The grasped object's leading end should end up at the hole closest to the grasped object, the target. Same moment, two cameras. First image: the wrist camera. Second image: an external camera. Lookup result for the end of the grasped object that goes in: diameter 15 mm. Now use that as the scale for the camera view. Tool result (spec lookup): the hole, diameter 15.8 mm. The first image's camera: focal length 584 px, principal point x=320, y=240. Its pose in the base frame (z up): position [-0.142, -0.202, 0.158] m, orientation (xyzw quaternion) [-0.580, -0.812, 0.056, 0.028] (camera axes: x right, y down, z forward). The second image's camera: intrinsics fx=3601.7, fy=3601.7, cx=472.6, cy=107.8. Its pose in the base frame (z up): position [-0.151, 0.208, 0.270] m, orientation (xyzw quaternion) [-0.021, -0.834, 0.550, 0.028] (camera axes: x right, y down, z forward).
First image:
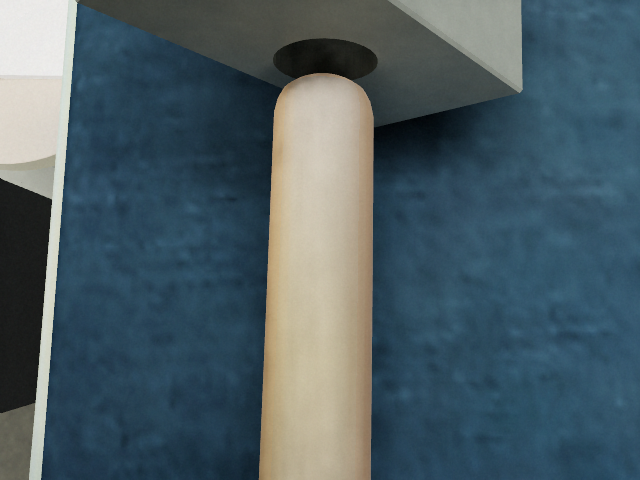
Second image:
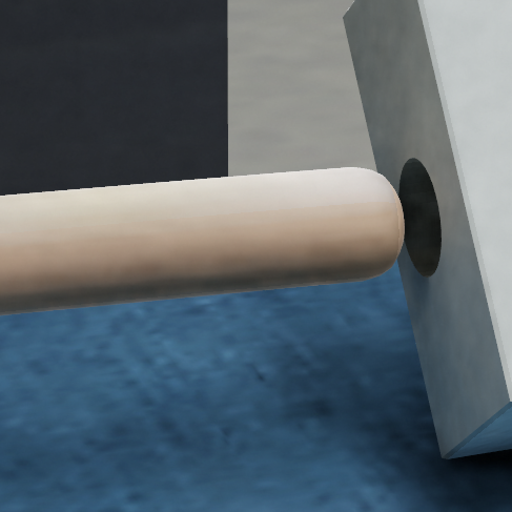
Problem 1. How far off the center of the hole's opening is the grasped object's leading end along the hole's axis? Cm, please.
0.35 cm
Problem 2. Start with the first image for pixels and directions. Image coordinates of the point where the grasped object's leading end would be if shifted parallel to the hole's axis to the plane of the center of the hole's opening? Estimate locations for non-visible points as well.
x=325, y=62
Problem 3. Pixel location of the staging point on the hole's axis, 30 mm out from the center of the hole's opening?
x=319, y=261
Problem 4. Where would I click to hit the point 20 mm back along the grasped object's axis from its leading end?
x=318, y=215
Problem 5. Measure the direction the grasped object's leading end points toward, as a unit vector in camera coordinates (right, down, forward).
[0.04, -0.99, 0.17]
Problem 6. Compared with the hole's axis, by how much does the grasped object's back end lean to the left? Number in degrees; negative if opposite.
+0.8
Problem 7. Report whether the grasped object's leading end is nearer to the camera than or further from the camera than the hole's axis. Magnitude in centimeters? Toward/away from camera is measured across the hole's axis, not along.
0.00 cm
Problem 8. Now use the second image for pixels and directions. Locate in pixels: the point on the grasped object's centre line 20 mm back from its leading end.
x=246, y=234
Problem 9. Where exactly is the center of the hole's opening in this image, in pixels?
x=419, y=217
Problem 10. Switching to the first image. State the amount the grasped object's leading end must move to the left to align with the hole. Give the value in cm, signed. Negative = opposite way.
0.00
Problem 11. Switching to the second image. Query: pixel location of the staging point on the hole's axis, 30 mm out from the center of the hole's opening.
x=197, y=248
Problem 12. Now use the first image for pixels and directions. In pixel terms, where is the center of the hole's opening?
x=325, y=62
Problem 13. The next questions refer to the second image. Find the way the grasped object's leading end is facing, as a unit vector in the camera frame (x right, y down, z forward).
[0.93, -0.08, 0.35]
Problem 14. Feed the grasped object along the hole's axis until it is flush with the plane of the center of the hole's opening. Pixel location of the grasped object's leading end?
x=419, y=217
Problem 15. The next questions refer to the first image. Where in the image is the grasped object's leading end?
x=324, y=85
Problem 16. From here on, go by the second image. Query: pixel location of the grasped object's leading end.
x=394, y=220
